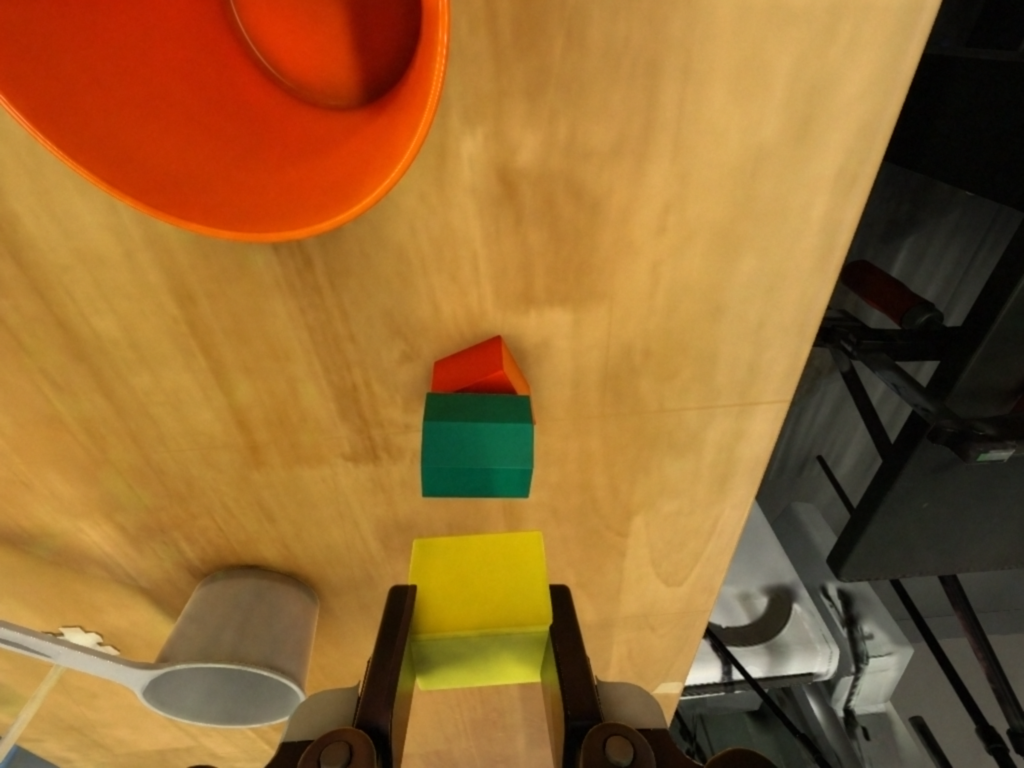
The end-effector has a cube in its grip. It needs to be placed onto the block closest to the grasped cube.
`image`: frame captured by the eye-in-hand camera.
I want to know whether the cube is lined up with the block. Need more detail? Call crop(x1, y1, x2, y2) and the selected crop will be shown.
crop(340, 360, 720, 740)
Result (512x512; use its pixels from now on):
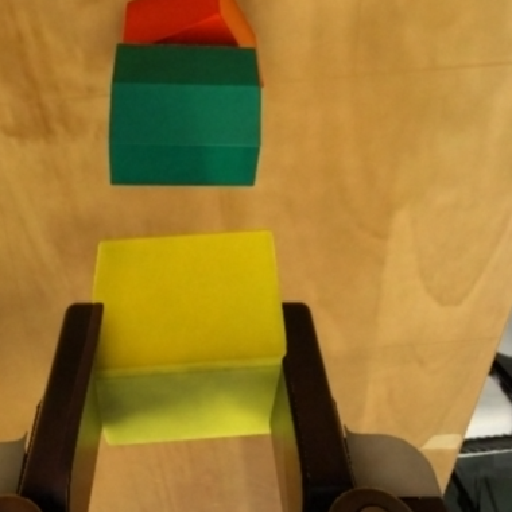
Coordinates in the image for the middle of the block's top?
(183, 166)
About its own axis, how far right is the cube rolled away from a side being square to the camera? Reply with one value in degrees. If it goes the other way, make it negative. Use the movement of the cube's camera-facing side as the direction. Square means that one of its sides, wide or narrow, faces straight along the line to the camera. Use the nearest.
-4
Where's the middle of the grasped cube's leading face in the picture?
(191, 270)
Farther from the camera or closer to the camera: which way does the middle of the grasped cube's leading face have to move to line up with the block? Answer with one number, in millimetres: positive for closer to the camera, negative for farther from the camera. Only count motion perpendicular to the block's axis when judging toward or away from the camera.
-4.3
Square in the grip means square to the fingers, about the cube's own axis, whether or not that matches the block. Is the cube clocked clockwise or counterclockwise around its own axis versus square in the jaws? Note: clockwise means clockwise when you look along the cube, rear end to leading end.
counterclockwise
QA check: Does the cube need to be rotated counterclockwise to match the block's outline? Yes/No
No
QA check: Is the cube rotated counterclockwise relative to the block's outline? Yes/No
Yes
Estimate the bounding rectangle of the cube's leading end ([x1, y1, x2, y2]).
[99, 221, 271, 314]
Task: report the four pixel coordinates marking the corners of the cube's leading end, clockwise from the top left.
(99, 233), (270, 221), (271, 303), (121, 314)
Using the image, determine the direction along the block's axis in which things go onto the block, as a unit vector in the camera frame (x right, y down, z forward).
[-0.06, -0.61, 0.79]
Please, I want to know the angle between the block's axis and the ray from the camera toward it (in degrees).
49°
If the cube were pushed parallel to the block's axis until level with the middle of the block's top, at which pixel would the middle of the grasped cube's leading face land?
(190, 154)
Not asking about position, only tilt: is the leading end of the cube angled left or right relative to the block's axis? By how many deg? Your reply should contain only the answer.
0°
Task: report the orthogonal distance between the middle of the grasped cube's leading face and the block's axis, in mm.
4.6 mm
